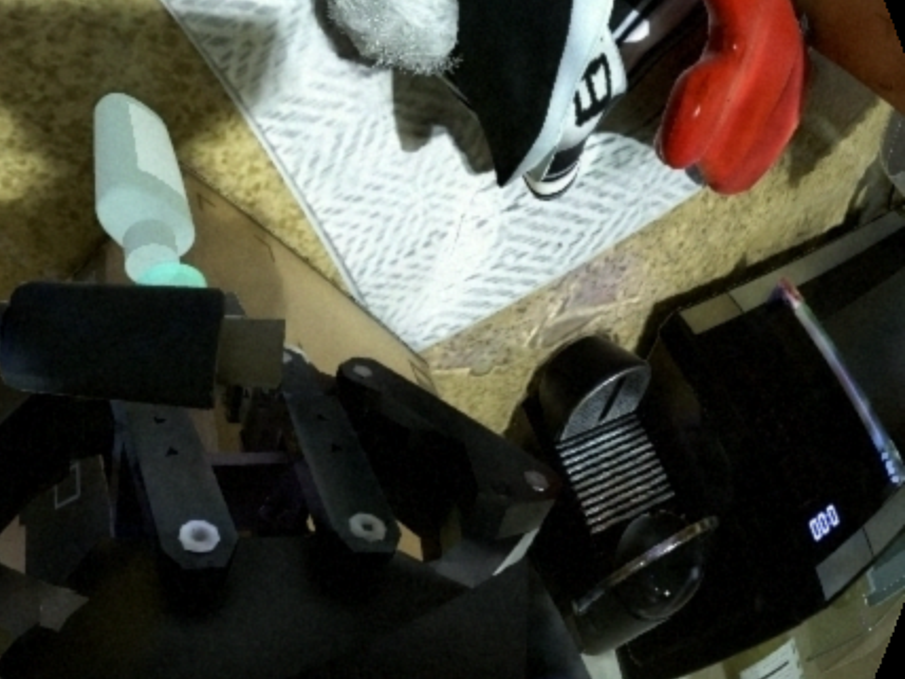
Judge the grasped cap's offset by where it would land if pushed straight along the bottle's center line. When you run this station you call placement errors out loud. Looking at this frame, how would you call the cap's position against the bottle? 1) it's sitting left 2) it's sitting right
2
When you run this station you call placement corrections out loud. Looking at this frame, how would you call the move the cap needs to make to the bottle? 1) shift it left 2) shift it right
1
